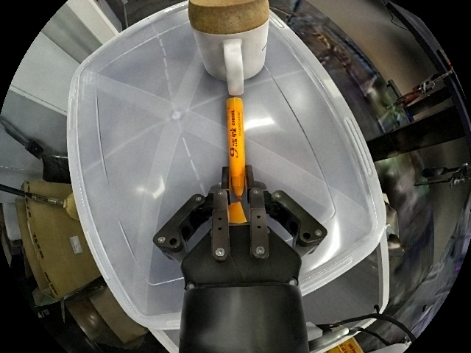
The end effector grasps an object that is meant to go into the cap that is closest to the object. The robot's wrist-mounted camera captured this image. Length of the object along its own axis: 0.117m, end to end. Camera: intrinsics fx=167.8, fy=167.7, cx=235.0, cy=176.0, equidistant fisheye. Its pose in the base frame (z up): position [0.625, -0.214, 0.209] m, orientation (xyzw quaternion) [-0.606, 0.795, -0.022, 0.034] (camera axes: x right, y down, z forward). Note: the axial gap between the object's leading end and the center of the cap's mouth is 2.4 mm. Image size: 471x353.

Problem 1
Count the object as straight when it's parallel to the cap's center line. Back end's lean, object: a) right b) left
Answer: a

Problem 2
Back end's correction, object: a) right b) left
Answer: b

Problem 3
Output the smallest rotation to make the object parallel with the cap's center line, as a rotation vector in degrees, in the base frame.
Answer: [0, 4, 13]

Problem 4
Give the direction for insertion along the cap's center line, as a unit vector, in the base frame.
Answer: [-1.00, 0.00, -0.03]

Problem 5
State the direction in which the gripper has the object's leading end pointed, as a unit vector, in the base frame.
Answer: [-0.97, 0.22, -0.10]

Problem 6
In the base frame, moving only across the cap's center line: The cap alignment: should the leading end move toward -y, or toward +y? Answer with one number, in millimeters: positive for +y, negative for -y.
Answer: 7.9

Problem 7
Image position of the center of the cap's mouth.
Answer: [233, 203]

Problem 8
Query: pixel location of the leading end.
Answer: [239, 199]

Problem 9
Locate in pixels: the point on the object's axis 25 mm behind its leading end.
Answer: [238, 177]

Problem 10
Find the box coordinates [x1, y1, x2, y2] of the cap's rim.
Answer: [227, 201, 239, 205]

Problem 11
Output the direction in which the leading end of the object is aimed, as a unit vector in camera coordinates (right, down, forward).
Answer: [0.04, 1.00, 0.02]

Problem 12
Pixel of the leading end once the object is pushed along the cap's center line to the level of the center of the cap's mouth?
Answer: [239, 201]
